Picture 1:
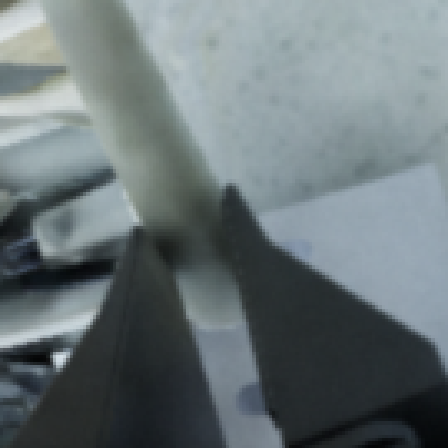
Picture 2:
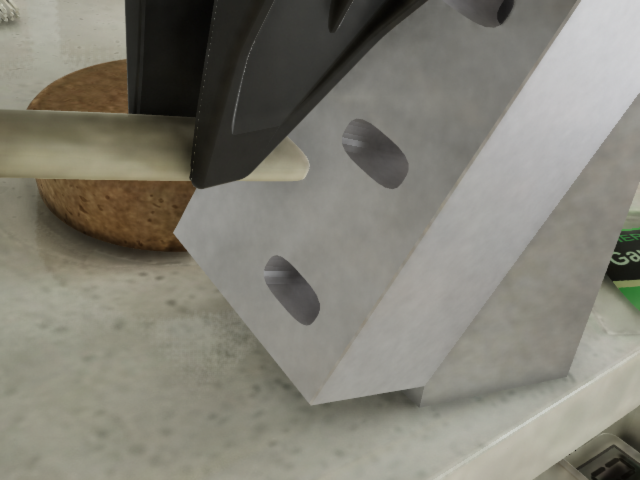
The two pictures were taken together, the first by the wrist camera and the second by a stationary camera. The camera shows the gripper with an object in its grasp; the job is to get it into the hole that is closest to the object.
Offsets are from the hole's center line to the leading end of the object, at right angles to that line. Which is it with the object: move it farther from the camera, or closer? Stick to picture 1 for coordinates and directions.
Move it closer to the camera, 3 mm.
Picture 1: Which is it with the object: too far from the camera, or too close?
Too far from the camera, 3 mm.
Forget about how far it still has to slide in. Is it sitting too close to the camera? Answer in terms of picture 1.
No
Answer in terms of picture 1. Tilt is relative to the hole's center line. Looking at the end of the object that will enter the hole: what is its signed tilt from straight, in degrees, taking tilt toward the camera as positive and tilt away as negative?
6°
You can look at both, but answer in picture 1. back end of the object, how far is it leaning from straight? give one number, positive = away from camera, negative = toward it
+6°
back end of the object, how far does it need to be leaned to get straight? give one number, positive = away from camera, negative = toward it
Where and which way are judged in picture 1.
-6°
